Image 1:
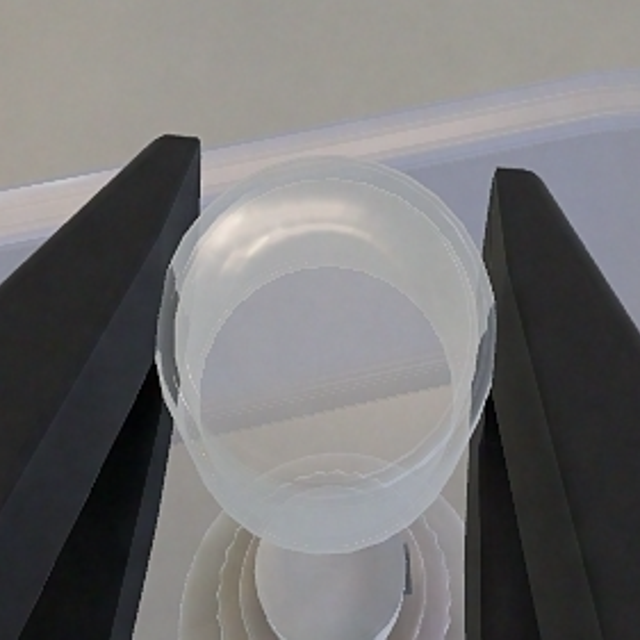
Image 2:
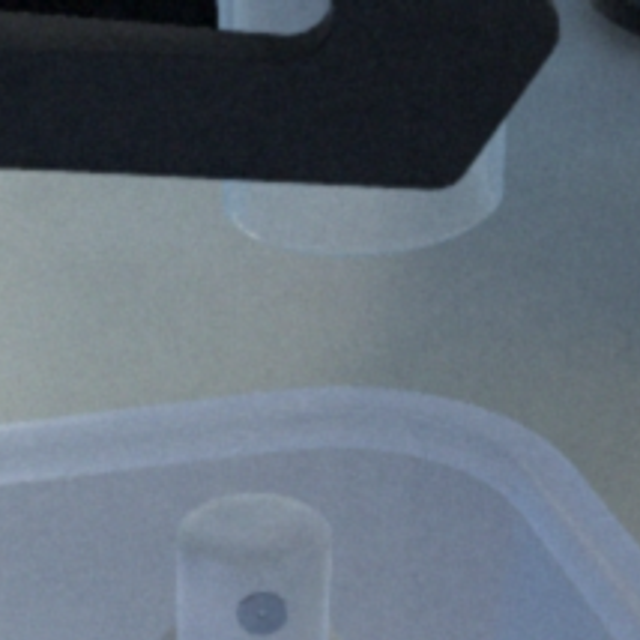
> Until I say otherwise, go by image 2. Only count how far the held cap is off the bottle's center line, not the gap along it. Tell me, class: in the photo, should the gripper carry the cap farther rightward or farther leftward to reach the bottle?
It should carry it farther leftward.

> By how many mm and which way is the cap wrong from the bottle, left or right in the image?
7.8 mm right

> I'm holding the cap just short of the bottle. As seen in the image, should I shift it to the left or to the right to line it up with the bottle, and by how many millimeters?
To the left, 7.8 mm

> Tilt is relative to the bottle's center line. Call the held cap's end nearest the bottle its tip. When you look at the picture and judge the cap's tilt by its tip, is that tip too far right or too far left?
The tip is too far right.
